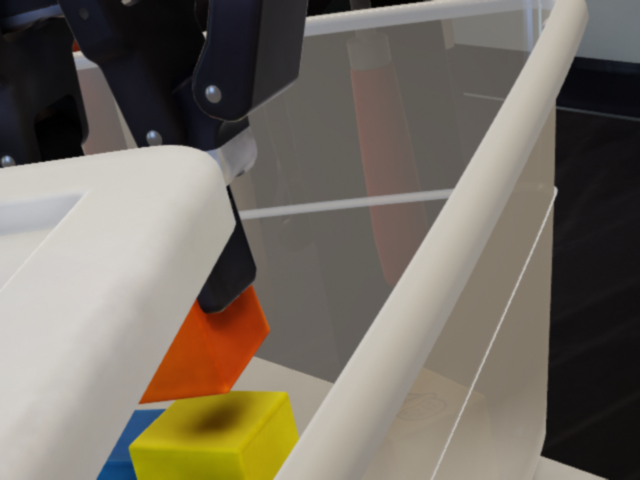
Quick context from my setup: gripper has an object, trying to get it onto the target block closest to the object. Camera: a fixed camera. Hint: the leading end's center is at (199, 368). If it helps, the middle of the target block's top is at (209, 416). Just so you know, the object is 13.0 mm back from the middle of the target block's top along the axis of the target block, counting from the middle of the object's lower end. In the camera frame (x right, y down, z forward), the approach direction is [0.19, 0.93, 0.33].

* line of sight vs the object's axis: 66°
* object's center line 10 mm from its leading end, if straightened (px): (190, 330)
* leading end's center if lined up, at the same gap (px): (198, 368)
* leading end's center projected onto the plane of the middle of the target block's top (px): (210, 416)

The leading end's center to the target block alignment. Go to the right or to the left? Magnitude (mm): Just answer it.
0 mm

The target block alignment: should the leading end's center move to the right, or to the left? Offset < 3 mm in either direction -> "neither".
neither

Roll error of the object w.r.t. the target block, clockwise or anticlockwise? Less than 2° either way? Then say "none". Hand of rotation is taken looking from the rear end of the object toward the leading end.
anticlockwise

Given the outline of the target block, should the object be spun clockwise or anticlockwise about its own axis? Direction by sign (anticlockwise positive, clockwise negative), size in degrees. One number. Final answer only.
-4

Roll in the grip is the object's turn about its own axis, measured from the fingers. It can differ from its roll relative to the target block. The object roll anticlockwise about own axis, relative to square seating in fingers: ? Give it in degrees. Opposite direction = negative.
5

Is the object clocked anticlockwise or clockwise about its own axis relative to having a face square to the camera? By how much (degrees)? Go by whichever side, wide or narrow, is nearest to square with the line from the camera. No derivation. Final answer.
32° clockwise

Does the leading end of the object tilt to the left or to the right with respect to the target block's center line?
right

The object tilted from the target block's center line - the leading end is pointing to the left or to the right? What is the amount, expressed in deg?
7° right

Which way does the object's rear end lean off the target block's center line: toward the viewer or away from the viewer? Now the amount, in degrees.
1° toward
